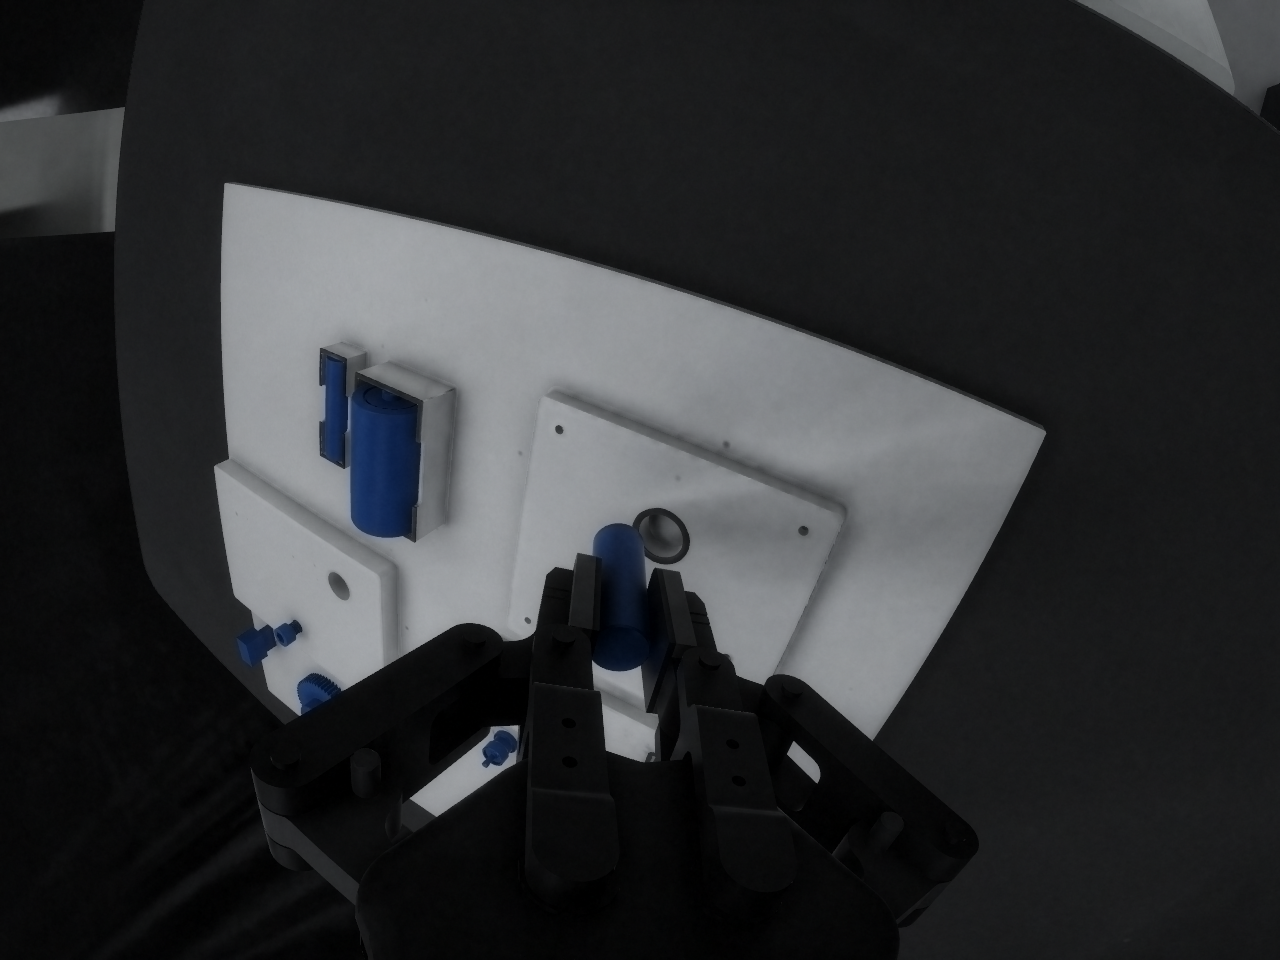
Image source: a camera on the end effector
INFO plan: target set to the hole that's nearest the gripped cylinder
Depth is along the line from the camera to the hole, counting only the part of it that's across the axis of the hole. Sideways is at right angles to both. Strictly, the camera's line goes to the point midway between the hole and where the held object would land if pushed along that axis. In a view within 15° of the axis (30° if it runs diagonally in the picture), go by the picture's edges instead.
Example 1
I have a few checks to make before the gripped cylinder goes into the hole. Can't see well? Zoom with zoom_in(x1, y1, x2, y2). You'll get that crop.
zoom_in(400, 400, 690, 690)
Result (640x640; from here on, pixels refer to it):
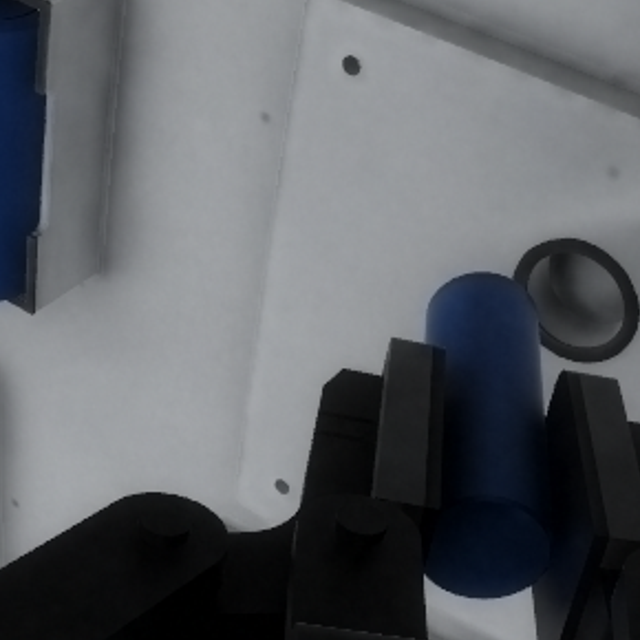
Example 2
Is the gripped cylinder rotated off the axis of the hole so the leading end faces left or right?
Left
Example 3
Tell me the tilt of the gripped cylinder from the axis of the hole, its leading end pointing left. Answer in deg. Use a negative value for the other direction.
23
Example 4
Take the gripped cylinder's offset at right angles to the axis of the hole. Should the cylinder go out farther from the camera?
Yes
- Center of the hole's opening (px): (574, 301)
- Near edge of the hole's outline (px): (605, 269)
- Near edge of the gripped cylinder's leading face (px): (512, 277)
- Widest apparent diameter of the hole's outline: 106 px
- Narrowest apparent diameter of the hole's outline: 87 px
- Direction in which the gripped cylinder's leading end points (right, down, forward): [-0.03, -0.45, 0.89]
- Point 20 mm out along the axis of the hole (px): (521, 360)
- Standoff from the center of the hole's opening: 23 mm
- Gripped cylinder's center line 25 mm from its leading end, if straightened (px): (396, 402)
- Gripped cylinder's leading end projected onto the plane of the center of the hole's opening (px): (547, 252)
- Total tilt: 26°
